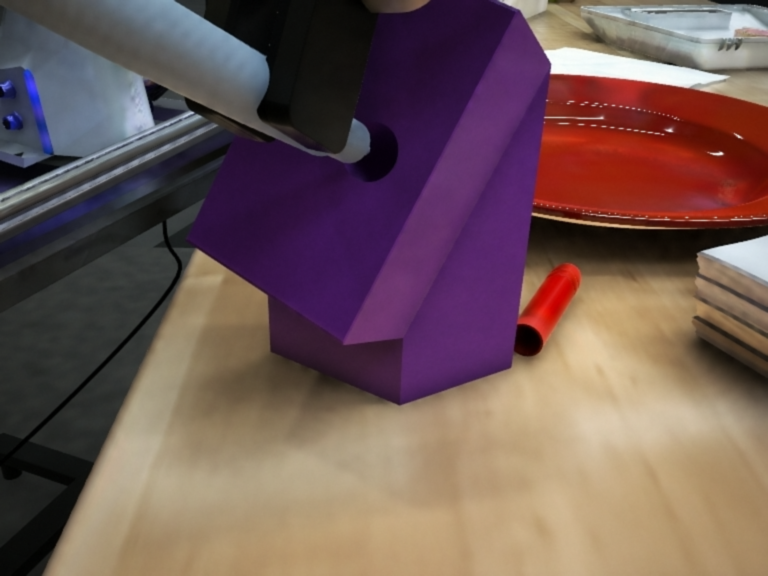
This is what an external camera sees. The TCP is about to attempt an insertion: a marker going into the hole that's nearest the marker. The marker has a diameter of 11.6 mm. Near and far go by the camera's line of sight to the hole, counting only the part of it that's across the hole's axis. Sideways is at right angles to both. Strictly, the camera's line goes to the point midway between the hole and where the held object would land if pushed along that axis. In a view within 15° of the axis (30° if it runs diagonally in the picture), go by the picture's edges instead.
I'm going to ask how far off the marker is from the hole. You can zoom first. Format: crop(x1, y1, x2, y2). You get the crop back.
crop(320, 100, 440, 220)
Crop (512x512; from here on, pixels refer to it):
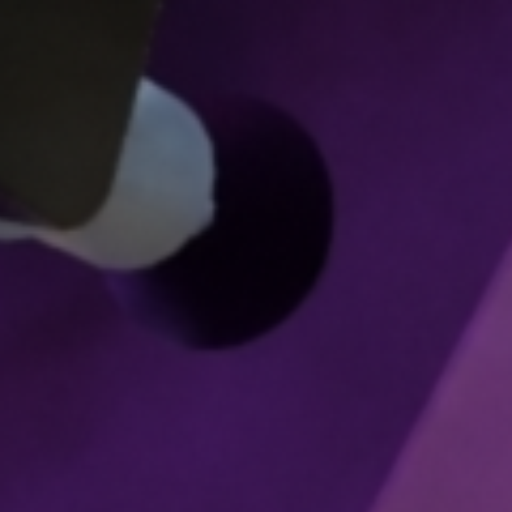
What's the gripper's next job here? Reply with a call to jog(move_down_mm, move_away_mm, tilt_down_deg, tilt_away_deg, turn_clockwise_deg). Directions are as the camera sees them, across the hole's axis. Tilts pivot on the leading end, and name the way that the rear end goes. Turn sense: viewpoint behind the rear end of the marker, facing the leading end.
jog(-0.1, 0.1, 1, 0, 0)
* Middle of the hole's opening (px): (213, 221)
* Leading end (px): (198, 215)
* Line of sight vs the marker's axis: 26 deg
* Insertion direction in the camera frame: [0.38, 0.02, 0.92]
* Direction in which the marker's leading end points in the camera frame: [0.36, 0.03, 0.93]
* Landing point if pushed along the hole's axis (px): (214, 223)
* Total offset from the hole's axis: 0.1 mm
